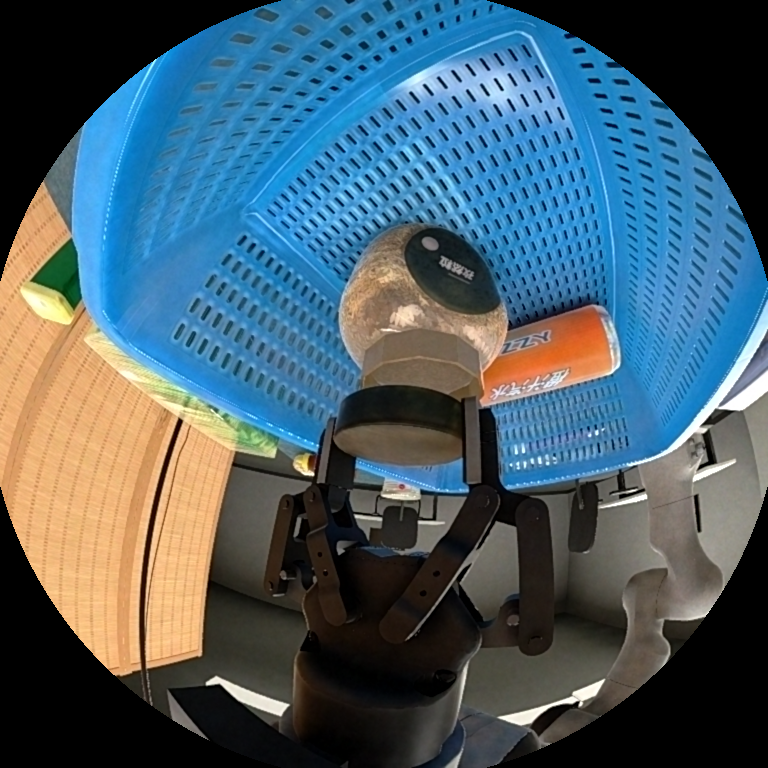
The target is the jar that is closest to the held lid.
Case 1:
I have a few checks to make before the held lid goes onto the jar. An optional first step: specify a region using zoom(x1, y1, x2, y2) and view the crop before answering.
zoom(240, 280, 510, 550)
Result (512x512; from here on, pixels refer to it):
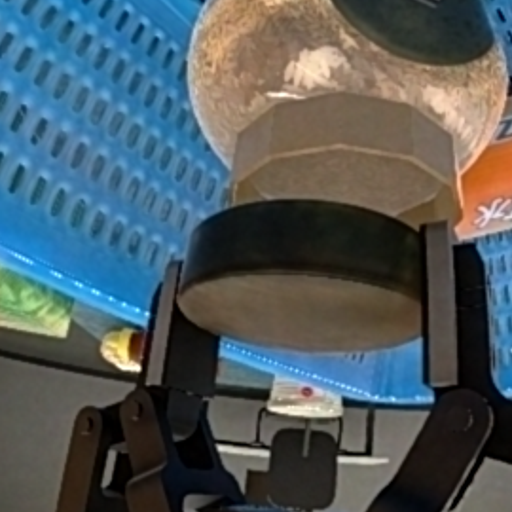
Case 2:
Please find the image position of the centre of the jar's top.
(343, 216)
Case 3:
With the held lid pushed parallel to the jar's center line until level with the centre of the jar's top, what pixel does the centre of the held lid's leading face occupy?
(312, 240)
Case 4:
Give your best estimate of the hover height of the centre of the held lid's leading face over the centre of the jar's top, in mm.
5.9 mm
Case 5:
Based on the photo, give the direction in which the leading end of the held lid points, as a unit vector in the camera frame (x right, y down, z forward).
[0.10, -0.85, 0.51]
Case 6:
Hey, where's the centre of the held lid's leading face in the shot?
(310, 260)
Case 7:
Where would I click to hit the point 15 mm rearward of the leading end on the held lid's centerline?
(306, 314)
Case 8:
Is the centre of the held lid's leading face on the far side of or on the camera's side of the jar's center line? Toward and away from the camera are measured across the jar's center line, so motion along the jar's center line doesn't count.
Far side
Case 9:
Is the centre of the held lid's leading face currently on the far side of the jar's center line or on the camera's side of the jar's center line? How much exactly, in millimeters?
Far side, 14.7 mm
